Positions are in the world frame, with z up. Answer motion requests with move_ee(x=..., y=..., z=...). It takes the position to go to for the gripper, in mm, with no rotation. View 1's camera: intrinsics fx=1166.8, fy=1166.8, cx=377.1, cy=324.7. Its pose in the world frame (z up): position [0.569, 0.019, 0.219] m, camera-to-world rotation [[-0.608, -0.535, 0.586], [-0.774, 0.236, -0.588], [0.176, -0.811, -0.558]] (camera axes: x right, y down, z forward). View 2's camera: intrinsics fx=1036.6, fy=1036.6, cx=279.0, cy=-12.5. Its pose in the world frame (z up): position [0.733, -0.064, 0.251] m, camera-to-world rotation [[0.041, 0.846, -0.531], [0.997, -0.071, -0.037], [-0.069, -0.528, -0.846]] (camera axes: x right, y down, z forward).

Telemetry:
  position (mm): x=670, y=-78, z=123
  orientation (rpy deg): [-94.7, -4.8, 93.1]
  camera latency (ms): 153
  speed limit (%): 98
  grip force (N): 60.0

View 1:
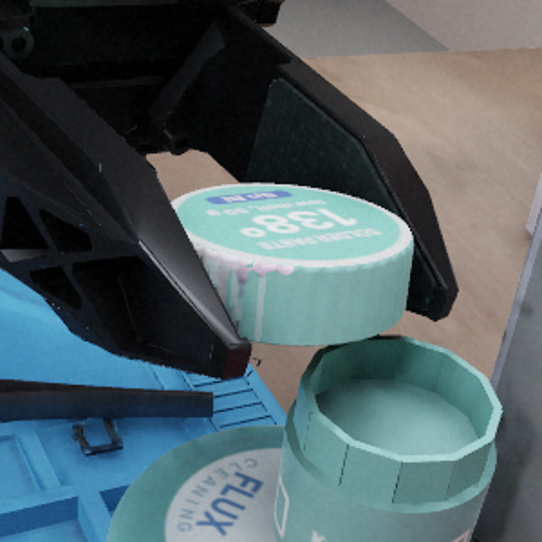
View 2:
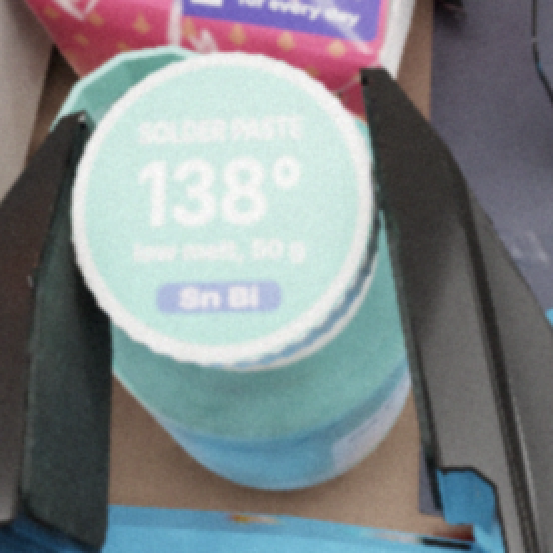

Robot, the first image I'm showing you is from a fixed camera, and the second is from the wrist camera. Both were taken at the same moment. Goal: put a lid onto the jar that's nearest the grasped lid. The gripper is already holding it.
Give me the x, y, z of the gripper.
x=670, y=-78, z=123
